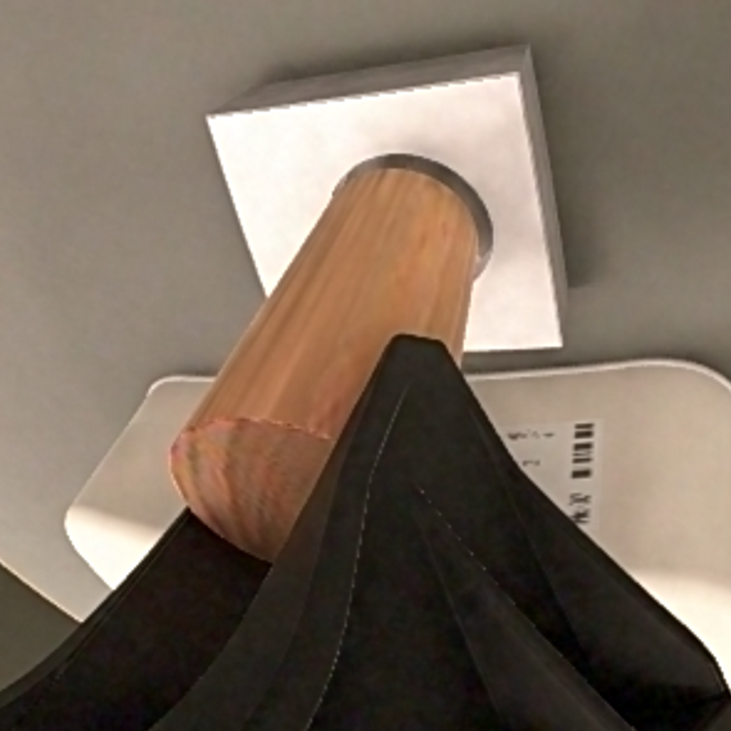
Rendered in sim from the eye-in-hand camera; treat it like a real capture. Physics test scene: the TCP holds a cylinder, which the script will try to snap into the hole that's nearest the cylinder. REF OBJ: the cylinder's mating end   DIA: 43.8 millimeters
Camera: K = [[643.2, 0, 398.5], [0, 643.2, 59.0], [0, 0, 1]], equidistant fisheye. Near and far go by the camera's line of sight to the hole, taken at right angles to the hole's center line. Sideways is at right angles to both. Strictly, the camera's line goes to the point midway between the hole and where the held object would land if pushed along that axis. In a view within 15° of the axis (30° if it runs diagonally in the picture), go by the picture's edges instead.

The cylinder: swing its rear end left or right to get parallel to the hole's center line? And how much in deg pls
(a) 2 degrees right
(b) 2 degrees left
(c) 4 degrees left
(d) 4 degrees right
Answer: c

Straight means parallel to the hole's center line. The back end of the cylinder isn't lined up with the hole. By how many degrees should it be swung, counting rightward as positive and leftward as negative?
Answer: -4°

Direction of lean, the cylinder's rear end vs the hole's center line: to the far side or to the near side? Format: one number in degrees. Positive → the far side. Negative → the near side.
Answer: -4

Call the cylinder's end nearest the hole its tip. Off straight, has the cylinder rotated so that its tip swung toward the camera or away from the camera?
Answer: Away from the camera

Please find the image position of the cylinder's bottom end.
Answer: [399, 239]

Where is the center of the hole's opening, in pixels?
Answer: [408, 231]

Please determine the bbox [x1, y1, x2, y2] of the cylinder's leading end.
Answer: [323, 168, 478, 303]

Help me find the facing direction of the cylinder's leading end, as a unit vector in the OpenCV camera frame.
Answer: [0.18, -0.24, 0.95]

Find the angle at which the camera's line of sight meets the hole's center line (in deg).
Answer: 34 degrees

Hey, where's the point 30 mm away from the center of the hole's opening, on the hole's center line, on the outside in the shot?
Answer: [375, 291]

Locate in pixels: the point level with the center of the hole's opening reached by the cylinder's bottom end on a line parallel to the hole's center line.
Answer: [404, 229]

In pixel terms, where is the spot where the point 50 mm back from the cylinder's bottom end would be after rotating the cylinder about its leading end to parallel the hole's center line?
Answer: [333, 354]

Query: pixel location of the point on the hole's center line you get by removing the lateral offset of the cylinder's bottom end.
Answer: [402, 241]
